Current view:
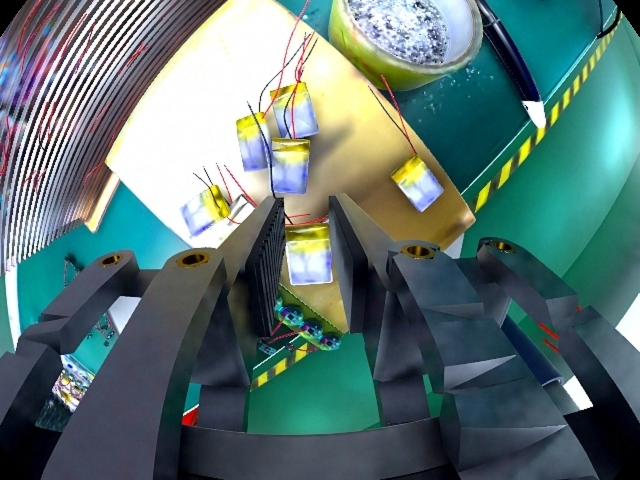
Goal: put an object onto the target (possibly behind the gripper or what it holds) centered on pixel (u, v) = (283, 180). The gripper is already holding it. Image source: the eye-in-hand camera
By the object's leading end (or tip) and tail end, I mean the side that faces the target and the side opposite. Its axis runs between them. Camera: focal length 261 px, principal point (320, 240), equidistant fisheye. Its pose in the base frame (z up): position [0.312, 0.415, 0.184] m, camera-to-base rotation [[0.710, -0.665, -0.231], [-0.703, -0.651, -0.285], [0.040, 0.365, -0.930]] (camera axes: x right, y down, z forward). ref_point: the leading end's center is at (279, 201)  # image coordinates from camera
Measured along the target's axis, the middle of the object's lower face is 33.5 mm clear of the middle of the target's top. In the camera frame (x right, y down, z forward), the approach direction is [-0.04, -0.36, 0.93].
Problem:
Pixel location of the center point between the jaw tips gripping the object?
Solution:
(306, 220)

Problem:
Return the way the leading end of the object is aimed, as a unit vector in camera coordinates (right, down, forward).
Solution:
[-0.05, -0.42, 0.91]

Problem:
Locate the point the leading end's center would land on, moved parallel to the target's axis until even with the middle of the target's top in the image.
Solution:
(286, 187)

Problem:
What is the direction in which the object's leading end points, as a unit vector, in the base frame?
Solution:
[0.03, 0.05, -1.00]

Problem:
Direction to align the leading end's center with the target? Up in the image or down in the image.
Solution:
Up

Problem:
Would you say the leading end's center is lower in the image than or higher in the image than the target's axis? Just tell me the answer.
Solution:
Lower

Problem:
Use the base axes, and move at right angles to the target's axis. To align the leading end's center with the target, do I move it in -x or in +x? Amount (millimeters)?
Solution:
+x, 1.9 mm

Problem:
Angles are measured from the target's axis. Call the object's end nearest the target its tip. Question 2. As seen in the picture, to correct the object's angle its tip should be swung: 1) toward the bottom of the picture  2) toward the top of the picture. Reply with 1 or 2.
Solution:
1

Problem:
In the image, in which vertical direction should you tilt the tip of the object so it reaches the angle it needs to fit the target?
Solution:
Down

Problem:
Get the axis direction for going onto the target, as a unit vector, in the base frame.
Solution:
[0.00, 0.00, -1.00]

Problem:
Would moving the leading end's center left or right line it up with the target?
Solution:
Left

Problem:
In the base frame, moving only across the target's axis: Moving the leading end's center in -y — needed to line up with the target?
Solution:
No
